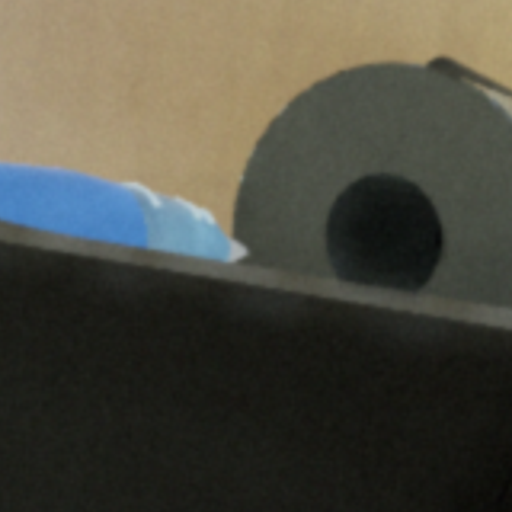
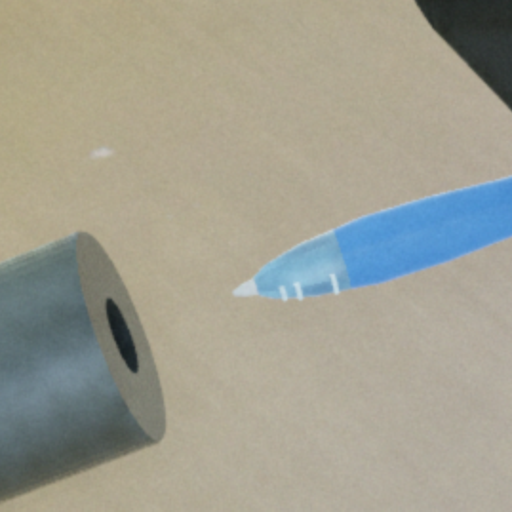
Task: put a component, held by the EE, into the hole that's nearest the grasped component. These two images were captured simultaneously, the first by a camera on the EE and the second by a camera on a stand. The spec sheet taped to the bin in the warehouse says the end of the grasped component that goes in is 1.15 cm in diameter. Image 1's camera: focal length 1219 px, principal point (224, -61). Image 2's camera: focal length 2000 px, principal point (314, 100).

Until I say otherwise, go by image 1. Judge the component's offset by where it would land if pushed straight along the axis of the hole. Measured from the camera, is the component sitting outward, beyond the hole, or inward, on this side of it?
Outward
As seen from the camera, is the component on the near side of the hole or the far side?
far
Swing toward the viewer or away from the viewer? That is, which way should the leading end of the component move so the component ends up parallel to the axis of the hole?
away
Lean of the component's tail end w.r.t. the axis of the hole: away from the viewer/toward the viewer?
away
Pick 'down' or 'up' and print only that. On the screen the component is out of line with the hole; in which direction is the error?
down
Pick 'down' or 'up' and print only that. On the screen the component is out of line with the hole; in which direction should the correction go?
up
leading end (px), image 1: (244, 251)
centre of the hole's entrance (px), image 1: (382, 237)
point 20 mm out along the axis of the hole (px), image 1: (296, 231)
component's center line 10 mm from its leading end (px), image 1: (173, 247)
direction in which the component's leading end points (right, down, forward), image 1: [0.63, 0.22, 0.74]
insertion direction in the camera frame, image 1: [0.50, 0.23, 0.83]
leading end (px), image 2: (233, 293)
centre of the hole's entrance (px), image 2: (122, 335)
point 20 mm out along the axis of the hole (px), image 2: (234, 291)
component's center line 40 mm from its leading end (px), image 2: (461, 221)
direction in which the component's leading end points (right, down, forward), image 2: [-0.95, 0.29, -0.06]
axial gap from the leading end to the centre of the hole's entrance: 18.6 mm
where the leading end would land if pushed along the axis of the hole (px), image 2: (130, 333)
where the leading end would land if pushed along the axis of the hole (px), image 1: (329, 254)
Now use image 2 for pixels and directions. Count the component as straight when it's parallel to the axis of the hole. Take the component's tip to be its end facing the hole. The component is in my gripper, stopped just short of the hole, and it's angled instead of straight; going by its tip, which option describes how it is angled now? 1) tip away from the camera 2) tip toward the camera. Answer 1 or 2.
2
